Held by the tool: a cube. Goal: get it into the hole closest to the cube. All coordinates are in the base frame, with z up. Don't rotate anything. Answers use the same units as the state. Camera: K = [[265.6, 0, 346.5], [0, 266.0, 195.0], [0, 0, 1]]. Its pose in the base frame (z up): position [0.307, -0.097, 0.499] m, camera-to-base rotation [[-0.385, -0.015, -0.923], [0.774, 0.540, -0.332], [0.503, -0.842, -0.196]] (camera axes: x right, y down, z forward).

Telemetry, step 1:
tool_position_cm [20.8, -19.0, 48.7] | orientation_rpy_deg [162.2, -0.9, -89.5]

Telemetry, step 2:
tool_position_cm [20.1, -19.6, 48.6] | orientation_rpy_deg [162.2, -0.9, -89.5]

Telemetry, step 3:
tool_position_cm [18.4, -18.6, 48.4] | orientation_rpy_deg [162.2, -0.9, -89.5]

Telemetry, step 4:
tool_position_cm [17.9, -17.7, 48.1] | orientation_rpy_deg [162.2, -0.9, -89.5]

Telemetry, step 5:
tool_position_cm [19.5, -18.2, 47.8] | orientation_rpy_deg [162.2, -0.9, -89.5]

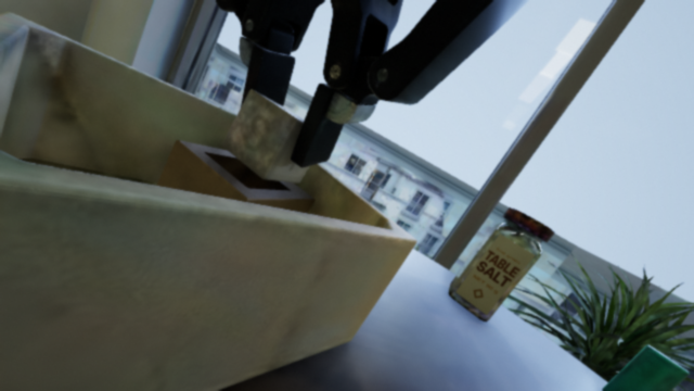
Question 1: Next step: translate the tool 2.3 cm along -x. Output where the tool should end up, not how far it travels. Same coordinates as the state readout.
[17.2, -18.2, 47.8]
